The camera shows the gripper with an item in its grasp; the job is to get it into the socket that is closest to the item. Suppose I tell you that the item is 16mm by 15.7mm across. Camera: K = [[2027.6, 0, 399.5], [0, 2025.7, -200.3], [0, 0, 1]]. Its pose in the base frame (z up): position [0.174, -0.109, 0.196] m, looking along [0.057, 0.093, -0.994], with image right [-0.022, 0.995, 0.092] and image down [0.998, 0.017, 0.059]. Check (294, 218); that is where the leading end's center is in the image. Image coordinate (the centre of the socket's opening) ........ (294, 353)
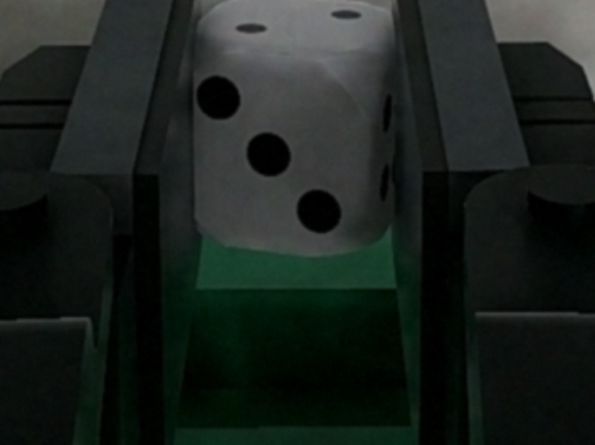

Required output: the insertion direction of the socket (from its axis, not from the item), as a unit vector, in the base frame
[0.98, 0.00, -0.20]
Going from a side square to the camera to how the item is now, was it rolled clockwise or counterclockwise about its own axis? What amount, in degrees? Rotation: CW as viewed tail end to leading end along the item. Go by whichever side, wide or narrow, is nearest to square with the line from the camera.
Clockwise, 15 degrees
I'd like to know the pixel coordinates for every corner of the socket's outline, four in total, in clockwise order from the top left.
(163, 289), (416, 288), (441, 425), (155, 428)
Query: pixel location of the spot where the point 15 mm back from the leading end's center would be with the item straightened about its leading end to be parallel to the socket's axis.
(299, 39)
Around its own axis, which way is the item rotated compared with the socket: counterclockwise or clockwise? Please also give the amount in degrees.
Clockwise, 18 degrees
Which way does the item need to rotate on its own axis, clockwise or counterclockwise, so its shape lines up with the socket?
Counterclockwise
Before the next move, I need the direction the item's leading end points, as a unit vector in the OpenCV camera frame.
[-0.04, 0.98, 0.18]
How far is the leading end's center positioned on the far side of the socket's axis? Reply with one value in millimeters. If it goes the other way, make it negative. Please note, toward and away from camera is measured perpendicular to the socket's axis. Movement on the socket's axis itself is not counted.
-0.6
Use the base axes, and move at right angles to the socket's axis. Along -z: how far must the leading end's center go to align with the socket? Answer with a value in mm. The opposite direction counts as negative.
0.5
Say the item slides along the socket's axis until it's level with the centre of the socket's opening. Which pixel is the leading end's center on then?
(290, 357)
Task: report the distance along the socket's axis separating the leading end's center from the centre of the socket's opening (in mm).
12.2 mm
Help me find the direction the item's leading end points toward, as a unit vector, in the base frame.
[0.99, 0.00, -0.12]
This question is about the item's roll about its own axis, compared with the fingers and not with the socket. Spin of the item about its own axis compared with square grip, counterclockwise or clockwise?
Clockwise
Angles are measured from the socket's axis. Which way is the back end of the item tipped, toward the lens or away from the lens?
Away from the lens
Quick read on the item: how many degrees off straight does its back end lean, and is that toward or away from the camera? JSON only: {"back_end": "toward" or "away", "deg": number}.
{"back_end": "away", "deg": 4}
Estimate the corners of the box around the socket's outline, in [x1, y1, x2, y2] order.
[155, 288, 441, 428]
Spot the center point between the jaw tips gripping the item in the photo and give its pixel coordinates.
(296, 136)
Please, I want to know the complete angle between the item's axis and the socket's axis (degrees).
4 degrees
